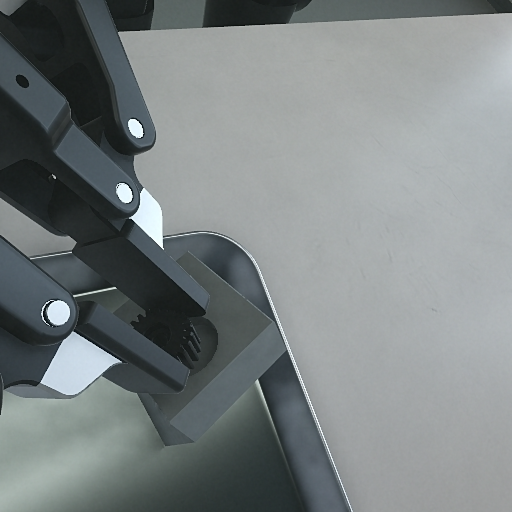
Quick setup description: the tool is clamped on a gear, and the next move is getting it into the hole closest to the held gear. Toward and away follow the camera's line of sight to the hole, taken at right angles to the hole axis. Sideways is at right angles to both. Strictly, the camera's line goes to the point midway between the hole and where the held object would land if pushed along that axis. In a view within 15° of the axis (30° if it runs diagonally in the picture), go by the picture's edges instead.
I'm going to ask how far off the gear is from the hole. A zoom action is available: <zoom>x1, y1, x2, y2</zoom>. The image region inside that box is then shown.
<zoom>80, 250, 290, 460</zoom>
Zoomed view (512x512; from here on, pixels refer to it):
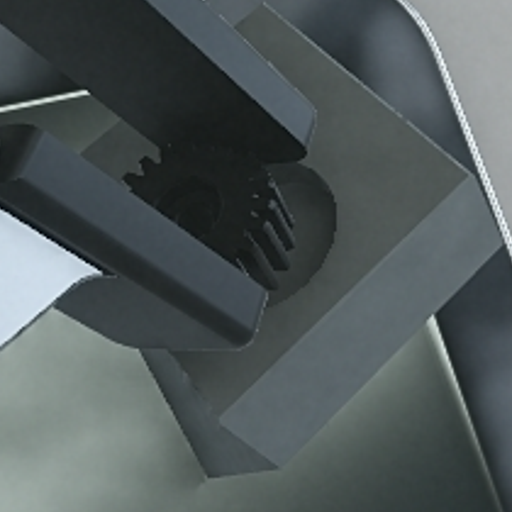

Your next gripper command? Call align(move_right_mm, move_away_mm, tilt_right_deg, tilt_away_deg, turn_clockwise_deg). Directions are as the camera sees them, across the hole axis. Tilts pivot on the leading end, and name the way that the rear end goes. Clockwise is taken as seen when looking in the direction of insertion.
align(5.9, 3.9, -5, 6, 0)

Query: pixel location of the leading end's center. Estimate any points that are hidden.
(214, 251)

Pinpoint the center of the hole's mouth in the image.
(258, 232)

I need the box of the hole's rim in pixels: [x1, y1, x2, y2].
[180, 160, 336, 312]

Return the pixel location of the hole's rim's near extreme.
(306, 284)

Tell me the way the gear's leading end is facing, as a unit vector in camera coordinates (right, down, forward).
[0.12, 0.62, 0.77]

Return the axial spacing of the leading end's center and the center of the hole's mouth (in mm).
9

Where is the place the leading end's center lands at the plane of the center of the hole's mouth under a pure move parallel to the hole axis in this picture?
(241, 279)

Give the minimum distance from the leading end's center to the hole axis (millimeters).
7
